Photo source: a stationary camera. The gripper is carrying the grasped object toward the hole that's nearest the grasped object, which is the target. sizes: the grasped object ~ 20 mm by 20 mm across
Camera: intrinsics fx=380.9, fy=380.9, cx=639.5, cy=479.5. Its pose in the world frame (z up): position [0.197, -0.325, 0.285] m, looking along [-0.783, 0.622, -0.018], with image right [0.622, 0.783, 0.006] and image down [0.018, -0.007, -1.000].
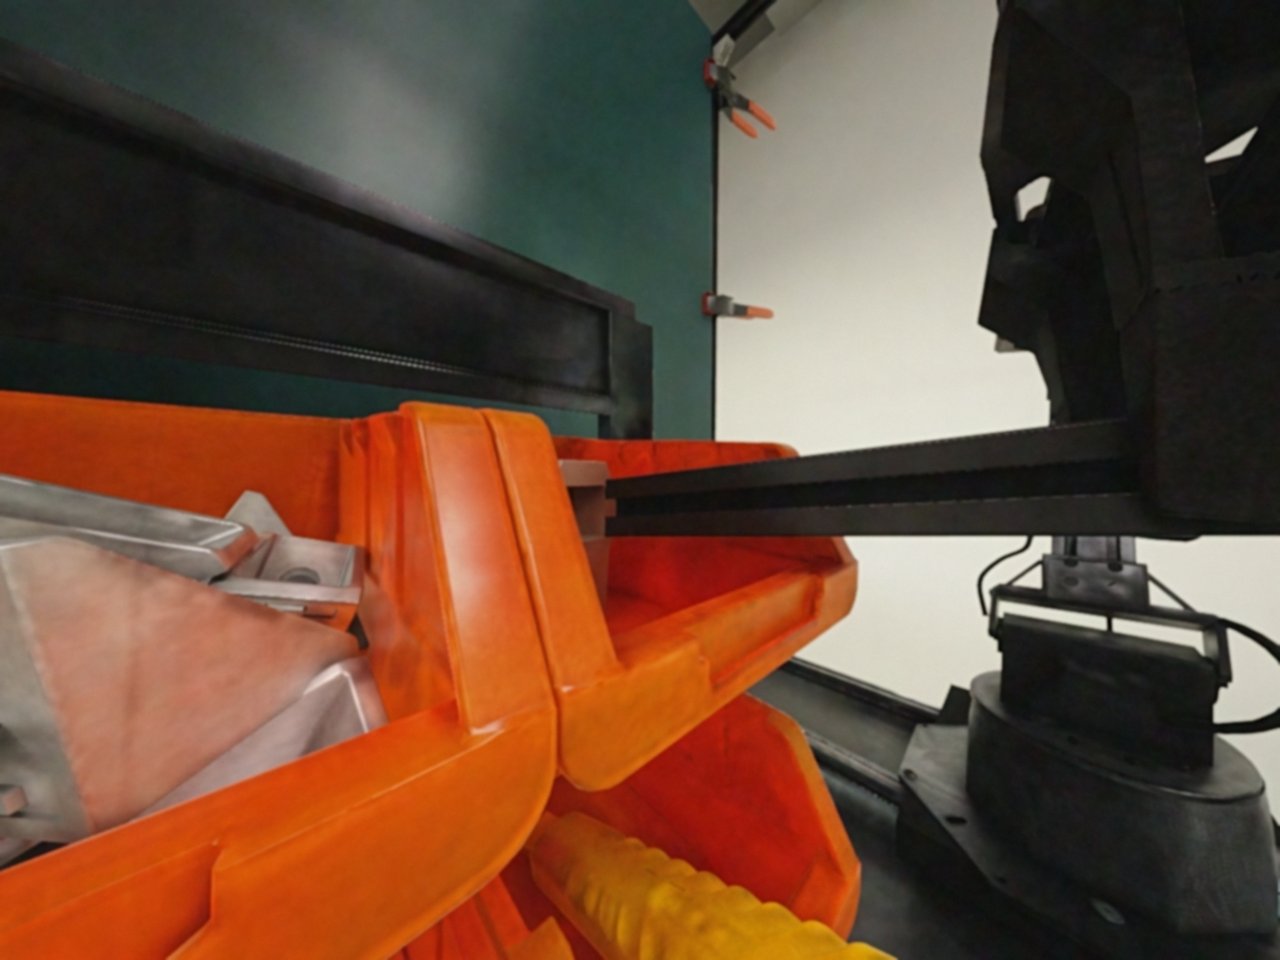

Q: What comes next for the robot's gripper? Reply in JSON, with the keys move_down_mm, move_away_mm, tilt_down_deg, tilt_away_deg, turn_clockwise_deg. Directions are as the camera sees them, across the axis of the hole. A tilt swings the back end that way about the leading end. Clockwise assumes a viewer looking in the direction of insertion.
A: {"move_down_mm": 2.8, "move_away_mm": -4.0, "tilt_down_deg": 6, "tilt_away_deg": 0, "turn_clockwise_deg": -7}

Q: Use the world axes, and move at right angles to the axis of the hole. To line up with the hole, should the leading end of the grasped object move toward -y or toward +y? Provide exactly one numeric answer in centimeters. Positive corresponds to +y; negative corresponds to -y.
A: -0.4

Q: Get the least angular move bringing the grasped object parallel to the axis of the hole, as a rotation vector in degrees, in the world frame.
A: [-2, 6, -1]

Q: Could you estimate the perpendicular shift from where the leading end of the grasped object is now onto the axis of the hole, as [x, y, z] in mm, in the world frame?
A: [1.1, -4.2, -2.2]

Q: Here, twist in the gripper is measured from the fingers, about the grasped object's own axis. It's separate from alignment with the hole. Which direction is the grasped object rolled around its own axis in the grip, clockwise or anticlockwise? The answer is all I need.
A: Anticlockwise

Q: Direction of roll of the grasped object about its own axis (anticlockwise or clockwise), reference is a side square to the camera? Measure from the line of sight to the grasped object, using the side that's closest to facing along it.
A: Clockwise

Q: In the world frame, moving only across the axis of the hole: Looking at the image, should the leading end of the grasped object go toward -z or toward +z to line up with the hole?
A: -z

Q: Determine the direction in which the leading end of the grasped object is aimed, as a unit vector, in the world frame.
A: [-0.96, -0.26, -0.11]
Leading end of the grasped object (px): (623, 509)
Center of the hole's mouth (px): (585, 513)
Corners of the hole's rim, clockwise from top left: (564, 486), (604, 485), (604, 538), (563, 545)
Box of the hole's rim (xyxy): [563, 485, 604, 545]
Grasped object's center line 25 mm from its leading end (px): (683, 506)
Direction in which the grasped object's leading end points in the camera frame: [-0.80, 0.09, 0.59]
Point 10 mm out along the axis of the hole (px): (605, 515)
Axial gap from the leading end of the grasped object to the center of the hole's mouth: 1.5 cm
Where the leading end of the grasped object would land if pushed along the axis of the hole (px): (593, 507)
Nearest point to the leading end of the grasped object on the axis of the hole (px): (615, 516)
